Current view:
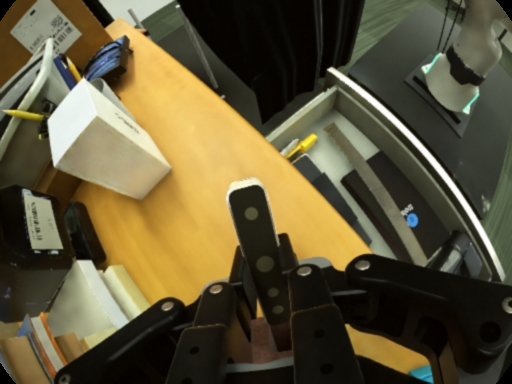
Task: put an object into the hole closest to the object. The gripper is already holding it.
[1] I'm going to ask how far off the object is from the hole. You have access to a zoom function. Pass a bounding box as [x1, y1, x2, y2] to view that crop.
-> [120, 124, 380, 384]
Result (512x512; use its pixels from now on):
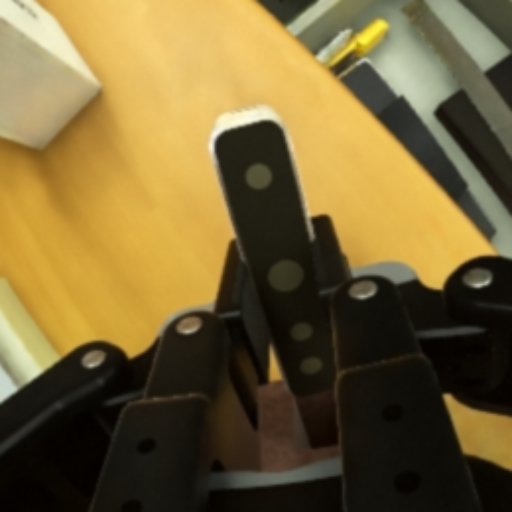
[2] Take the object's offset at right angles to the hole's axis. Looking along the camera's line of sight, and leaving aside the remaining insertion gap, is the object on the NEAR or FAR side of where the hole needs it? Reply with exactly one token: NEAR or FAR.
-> FAR
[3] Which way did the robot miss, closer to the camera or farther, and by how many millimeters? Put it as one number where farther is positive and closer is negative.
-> +8.4 mm
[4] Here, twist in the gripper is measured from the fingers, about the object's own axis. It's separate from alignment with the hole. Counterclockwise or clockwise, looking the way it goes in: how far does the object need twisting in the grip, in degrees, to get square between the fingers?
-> clockwise, 6.3 degrees
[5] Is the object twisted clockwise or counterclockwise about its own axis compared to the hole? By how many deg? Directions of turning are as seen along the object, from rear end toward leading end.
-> counterclockwise, 6.8°
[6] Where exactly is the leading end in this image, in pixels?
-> (312, 368)
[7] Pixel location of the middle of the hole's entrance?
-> (322, 415)
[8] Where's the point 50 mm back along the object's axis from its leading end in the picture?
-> (273, 229)
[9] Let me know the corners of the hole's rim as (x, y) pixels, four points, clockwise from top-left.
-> (292, 392), (346, 382), (356, 441), (293, 451)
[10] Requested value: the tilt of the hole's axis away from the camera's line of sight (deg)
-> 39.7°
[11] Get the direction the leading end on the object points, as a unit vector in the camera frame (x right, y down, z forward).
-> [0.24, 0.95, 0.19]
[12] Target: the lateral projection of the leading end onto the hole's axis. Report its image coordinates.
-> (314, 387)
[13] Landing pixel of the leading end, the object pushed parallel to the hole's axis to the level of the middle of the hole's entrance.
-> (319, 397)
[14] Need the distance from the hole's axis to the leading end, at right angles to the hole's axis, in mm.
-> 8.4 mm
